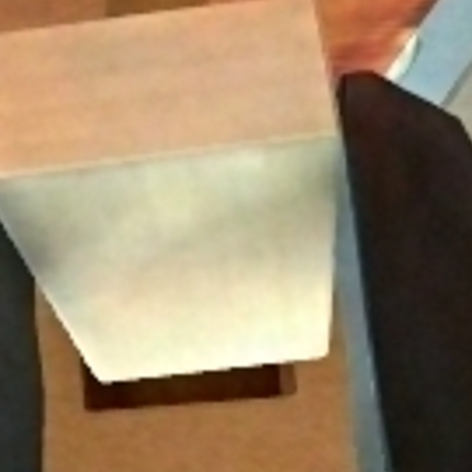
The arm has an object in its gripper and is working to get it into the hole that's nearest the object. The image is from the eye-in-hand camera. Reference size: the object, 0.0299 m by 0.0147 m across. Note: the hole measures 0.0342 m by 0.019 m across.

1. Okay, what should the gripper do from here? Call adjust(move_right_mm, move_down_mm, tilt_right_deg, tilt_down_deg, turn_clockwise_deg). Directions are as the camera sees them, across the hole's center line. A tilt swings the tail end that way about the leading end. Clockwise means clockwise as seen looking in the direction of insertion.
adjust(0.0, -0.1, 10, 11, 1)
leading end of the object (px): [207, 316]
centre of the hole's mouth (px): [186, 343]
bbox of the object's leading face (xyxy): [92, 250, 329, 384]
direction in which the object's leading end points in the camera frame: [0.11, 0.48, 0.87]
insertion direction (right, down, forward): [-0.06, 0.31, 0.95]
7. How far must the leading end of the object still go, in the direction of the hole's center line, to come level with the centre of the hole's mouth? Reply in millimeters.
Hard to tell when looking along the axis: roughly 20 to 39 mm. A look from the side would help.
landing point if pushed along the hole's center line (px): [186, 343]
